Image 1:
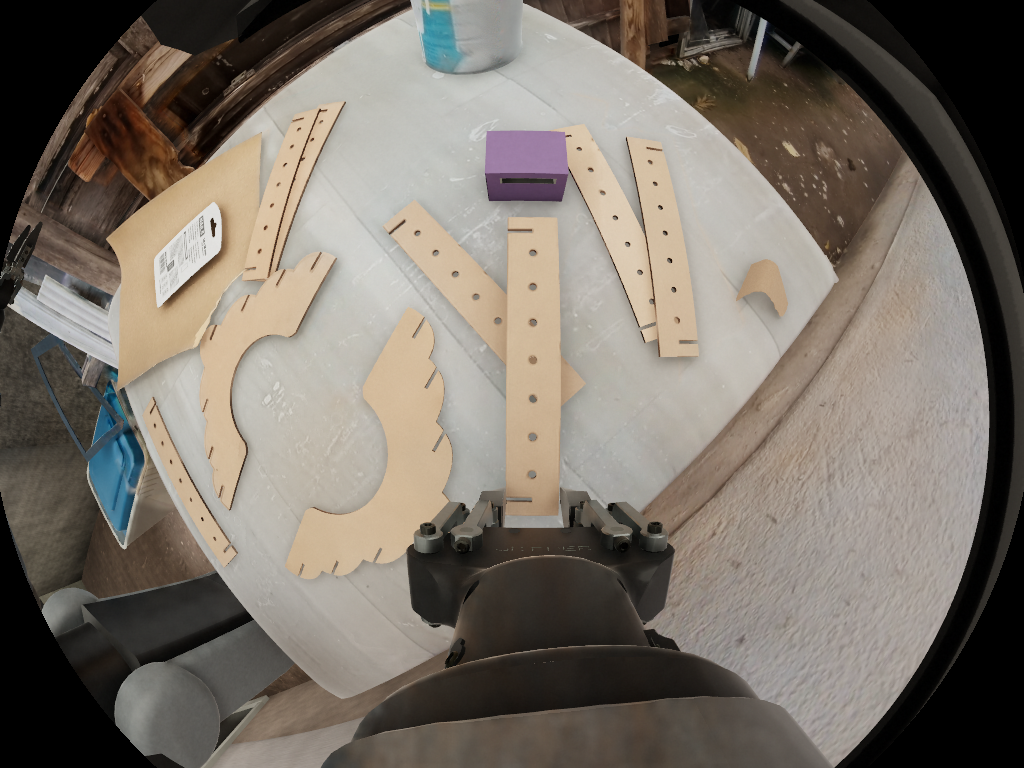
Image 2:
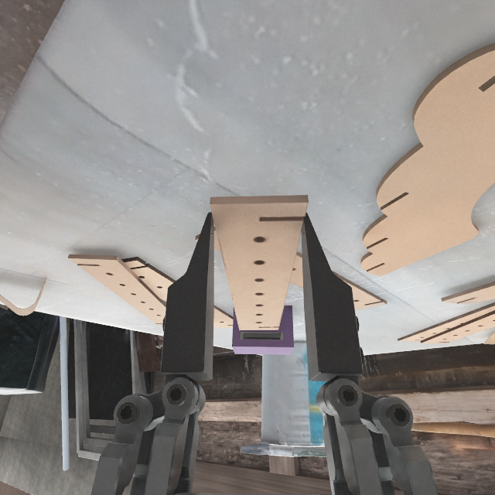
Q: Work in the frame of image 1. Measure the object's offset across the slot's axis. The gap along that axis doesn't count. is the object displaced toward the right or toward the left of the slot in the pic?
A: toward the right

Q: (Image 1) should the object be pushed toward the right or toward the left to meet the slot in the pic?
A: toward the left
